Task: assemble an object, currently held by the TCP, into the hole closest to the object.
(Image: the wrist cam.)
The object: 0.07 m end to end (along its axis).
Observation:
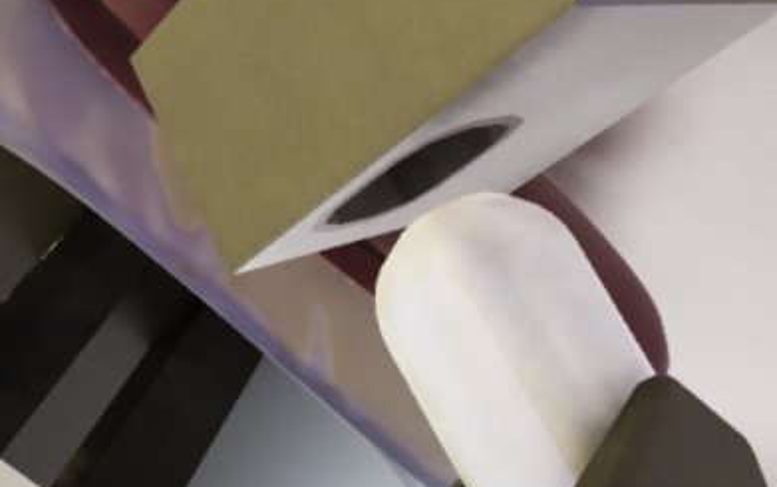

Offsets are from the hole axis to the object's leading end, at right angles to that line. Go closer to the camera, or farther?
Farther.
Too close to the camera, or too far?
Too close.
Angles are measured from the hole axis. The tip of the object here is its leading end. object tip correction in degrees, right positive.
3.1
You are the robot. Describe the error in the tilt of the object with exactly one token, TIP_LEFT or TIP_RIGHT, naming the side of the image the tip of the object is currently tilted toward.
TIP_LEFT
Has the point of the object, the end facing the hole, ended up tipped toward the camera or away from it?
Toward the camera
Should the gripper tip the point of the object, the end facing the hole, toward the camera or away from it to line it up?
Away from it
